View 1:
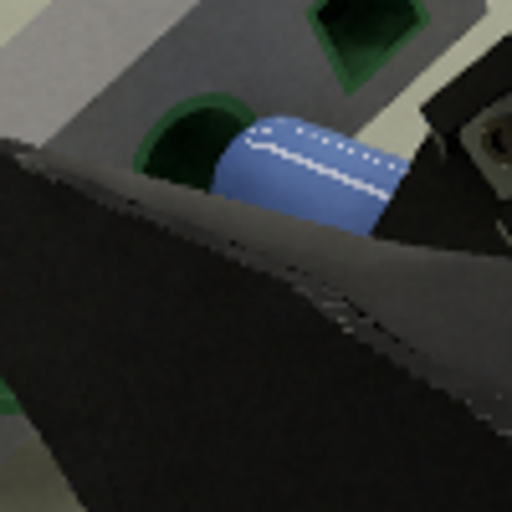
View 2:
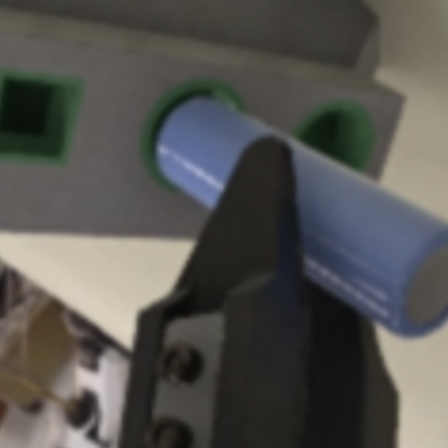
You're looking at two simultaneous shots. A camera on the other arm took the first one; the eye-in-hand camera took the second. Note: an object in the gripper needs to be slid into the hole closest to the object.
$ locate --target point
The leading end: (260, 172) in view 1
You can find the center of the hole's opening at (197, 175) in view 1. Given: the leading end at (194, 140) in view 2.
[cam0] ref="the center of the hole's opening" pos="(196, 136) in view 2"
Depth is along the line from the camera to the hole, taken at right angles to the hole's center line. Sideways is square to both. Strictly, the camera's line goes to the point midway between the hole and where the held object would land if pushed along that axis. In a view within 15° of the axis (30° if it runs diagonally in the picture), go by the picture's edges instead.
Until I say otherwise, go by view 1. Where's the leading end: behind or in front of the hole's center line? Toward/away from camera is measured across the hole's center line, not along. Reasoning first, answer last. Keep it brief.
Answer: View 1: leading end at (260, 172), hole at (197, 175)
View 2: leading end at (194, 140), hole at (196, 136)
Let g be the gap along the axis, d the offset away from view 1's camera, and s the offset downward in view 1
s ≈ -2.8 mm
In view 1 it looks 7.3 mm out along the axis: 0.75 g + 0.67 d = 7.3
In view 2 it looks 0.2 mm out along the axis: 0.56 g - 0.73 d + 0.39 s = 0.2
Solving: g = 6.7 mm, d = 3.4 mm
Answer: behind
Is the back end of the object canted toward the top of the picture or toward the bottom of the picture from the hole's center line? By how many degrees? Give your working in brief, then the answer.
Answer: Leading end at (260, 172)
10 mm back along its center line: (317, 196)
If it were straight, that would be at (320, 189)
The difference has a component of 7.5 px toward the bottom of the picture
At about 7.3 px/mm, that's 7.5 / 7.3 = 1.0 mm
Its back end leans asin(1.0 / 10) = 6° that way, so its leading end points toward the top of the picture
Answer: 6 degrees down
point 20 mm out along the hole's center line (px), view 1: (315, 209)
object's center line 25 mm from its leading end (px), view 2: (270, 186)
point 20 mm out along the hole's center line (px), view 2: (243, 174)
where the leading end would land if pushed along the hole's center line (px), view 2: (179, 128)
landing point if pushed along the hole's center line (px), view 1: (221, 161)
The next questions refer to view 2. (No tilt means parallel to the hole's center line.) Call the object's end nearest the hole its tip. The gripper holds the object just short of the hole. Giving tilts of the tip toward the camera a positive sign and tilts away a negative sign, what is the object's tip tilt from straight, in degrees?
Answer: +3°
